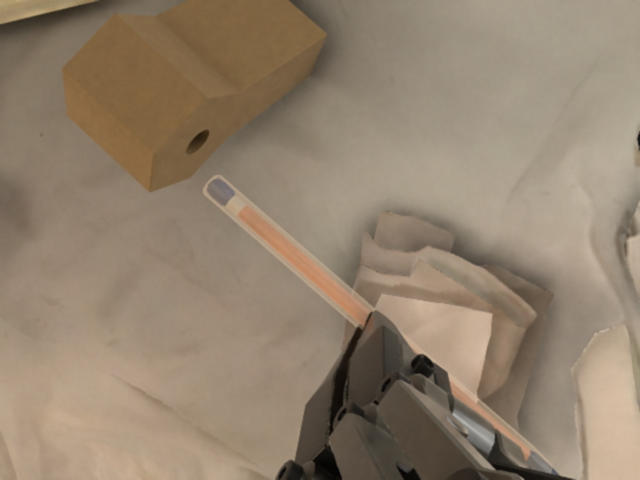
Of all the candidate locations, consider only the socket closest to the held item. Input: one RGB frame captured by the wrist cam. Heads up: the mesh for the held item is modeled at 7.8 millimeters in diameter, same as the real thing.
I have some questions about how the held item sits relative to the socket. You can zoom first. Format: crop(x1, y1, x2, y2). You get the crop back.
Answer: crop(120, 90, 300, 270)
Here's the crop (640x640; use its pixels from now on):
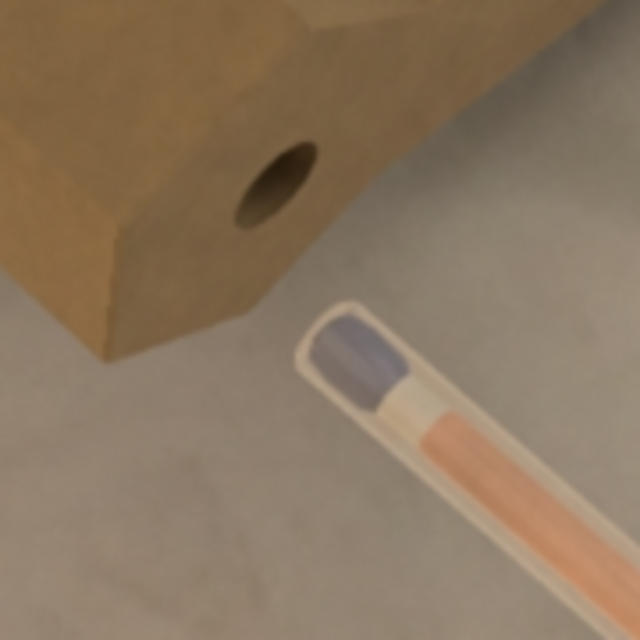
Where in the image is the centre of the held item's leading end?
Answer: (321,330)
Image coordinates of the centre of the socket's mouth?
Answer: (276,186)
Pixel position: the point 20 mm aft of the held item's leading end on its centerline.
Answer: (495,481)
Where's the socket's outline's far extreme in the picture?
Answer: (290,200)
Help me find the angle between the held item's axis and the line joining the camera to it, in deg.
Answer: 75
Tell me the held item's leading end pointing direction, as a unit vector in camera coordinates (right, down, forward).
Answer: [-0.76, -0.65, 0.06]
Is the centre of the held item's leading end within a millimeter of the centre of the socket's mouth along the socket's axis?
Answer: no
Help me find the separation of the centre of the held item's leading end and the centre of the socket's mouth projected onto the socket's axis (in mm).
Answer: 11
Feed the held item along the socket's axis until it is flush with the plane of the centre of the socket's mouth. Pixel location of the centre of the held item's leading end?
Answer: (228,245)
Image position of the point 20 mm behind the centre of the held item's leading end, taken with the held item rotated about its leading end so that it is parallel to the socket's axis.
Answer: (490,486)
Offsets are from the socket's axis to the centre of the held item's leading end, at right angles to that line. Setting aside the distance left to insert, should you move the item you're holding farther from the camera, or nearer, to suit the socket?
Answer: Nearer
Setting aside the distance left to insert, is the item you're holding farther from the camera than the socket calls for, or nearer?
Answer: Farther
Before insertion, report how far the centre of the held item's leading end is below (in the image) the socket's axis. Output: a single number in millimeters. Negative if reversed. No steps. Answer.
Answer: 7
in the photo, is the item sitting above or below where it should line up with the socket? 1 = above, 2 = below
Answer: 2
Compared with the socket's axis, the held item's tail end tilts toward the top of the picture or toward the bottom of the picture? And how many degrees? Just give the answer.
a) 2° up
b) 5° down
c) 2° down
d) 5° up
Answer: a
